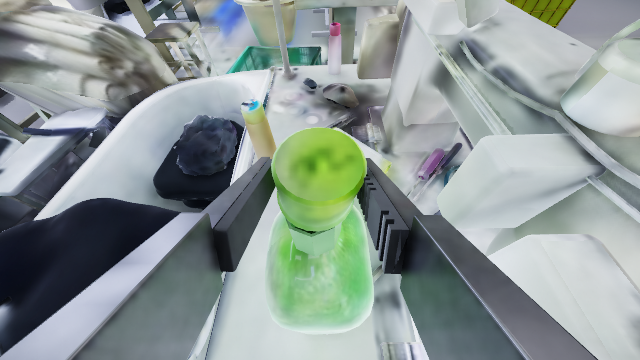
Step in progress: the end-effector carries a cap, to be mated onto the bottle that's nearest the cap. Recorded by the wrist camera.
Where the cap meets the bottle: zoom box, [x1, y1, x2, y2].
[220, 140, 370, 290]
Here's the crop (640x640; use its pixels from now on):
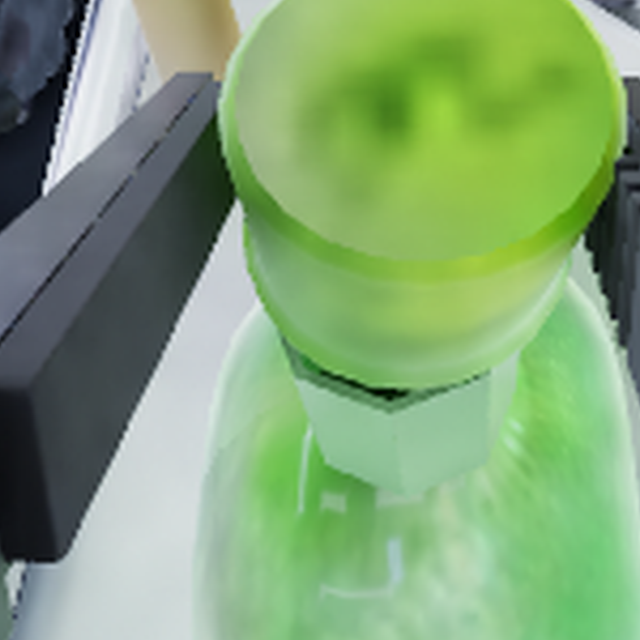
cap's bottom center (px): (408, 231)
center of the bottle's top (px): (393, 288)
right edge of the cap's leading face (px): (569, 213)
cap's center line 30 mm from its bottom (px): (404, 90)
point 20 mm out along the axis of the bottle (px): (381, 192)
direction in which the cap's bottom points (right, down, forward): [-0.01, 0.46, 0.89]
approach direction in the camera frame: [0.04, 0.59, 0.80]
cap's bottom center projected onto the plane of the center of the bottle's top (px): (411, 266)
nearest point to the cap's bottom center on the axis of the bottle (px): (389, 254)

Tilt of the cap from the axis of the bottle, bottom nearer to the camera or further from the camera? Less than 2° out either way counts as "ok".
further

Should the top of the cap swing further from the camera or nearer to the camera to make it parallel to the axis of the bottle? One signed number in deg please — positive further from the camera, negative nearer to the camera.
9

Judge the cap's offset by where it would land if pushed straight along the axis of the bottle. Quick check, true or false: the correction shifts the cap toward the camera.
True

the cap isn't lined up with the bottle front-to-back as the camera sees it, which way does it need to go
forward, toward the camera

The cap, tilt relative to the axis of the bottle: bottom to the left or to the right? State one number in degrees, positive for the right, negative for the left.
-1

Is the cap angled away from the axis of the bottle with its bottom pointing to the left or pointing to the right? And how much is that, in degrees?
left, 1°
